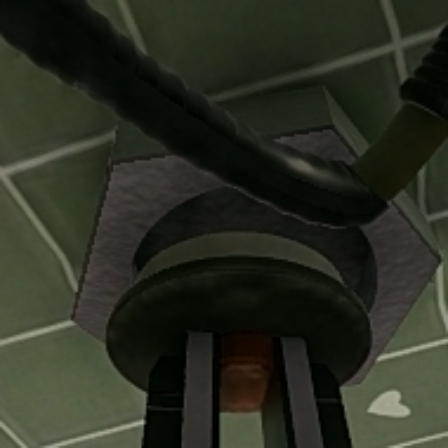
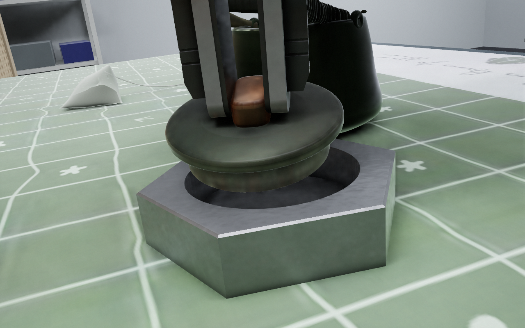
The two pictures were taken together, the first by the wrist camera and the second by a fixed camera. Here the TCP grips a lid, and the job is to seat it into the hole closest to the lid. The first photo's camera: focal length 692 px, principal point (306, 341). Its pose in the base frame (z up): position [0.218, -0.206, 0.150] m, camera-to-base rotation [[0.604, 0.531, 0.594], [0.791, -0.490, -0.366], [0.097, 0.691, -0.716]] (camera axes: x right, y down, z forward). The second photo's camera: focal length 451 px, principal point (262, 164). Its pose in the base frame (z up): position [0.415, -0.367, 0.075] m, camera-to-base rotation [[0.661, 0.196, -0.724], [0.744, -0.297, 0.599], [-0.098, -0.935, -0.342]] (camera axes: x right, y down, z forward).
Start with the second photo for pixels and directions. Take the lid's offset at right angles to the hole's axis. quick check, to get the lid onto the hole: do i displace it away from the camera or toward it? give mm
toward the camera, 3 mm

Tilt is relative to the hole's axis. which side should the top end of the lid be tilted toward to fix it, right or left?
right

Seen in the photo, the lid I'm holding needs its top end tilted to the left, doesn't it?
No

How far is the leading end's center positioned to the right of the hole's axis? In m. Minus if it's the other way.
-0.004

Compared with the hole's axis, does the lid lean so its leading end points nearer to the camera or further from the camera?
further

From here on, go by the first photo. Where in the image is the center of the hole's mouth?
(255, 292)

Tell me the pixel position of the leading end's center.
(240, 301)

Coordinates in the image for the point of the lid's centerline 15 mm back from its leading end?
(241, 356)

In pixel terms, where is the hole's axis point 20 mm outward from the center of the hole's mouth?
(259, 349)

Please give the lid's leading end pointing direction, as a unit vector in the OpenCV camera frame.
[-0.06, -0.84, 0.55]

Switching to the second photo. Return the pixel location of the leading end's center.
(258, 150)

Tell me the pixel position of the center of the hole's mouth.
(271, 170)

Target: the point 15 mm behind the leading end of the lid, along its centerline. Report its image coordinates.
(252, 111)

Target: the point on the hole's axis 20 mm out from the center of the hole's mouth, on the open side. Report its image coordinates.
(265, 114)

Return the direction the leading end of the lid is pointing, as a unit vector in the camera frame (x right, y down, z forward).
[0.12, 0.83, 0.54]

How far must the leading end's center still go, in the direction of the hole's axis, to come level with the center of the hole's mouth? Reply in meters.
0.007 m

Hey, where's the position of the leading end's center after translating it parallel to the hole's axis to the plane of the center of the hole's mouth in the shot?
(260, 168)

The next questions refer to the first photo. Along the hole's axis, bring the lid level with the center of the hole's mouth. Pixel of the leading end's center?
(240, 283)
